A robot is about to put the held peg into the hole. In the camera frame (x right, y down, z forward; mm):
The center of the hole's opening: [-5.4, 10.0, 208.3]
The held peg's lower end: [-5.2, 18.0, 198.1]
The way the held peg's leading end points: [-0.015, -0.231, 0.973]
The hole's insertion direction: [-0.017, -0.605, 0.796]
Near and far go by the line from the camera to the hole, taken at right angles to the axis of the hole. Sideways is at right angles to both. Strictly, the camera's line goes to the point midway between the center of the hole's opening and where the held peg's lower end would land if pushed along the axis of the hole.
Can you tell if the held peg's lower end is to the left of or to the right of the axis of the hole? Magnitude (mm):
0.0 mm
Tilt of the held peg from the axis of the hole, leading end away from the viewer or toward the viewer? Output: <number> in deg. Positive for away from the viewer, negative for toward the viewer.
24
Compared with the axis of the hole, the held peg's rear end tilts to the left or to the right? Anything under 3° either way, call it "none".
none
